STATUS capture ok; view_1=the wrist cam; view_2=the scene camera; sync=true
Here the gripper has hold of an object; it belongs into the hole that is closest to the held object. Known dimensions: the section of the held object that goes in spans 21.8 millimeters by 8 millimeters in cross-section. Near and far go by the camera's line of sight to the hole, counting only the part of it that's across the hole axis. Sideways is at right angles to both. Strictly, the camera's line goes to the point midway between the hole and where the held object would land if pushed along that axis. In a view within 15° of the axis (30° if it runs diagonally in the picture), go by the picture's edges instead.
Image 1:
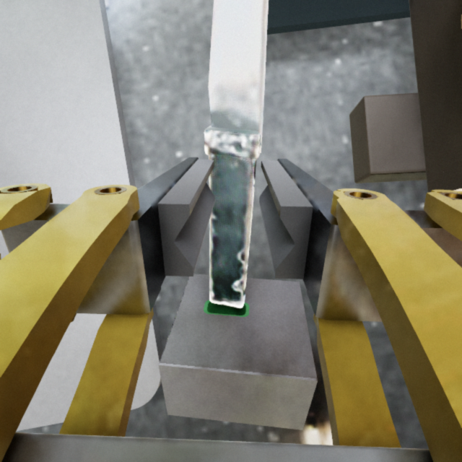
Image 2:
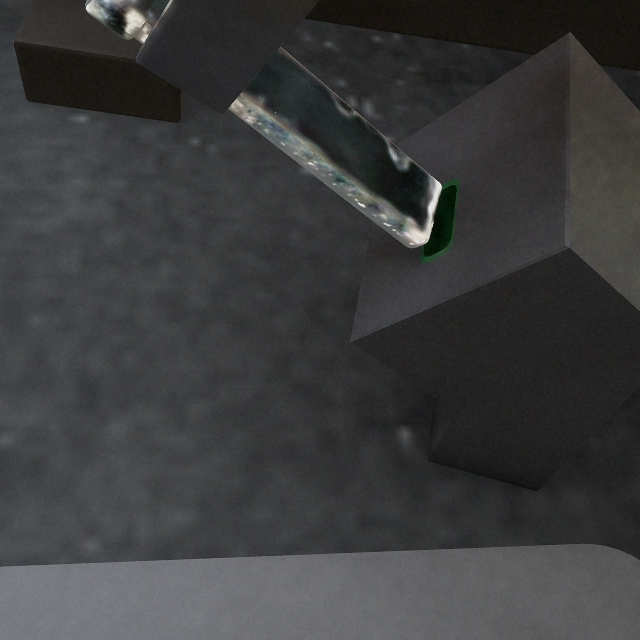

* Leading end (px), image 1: (227, 302)
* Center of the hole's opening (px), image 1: (226, 308)
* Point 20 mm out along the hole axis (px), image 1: (227, 283)
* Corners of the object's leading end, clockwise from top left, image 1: (212, 295), (244, 301), (242, 310), (209, 304)
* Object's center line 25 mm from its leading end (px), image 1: (228, 270)
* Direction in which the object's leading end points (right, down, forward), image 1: [-0.03, 0.87, 0.49]
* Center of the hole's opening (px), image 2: (440, 220)
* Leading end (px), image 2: (429, 218)
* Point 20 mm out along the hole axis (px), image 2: (390, 179)
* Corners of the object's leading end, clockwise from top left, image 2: (427, 194), (446, 185), (431, 245), (411, 252)
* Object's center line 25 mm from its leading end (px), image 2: (365, 167)
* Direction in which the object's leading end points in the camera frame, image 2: [0.74, 0.48, 0.46]
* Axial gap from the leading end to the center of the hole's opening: 2.2 mm
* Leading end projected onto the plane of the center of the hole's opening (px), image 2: (434, 223)
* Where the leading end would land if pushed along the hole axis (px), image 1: (227, 305)
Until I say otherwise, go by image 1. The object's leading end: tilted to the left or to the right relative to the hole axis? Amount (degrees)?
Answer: 1° left
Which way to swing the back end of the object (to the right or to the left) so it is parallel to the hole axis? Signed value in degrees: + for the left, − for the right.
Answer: +1
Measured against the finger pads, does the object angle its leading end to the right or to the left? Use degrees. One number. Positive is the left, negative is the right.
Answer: +2
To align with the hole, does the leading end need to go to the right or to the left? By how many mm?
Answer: 0.2 mm left
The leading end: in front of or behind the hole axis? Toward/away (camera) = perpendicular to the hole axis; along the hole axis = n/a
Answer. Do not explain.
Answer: Behind
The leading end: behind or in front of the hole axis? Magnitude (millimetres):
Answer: 2.0 mm behind
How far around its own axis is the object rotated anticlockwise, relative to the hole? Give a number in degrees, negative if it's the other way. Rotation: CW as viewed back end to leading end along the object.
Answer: -8
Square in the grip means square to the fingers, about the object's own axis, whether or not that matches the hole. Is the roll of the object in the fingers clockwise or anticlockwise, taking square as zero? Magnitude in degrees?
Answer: 11° clockwise
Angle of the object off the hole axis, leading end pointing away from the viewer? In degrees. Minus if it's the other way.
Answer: -1
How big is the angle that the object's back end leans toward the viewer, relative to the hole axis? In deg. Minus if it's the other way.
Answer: -1
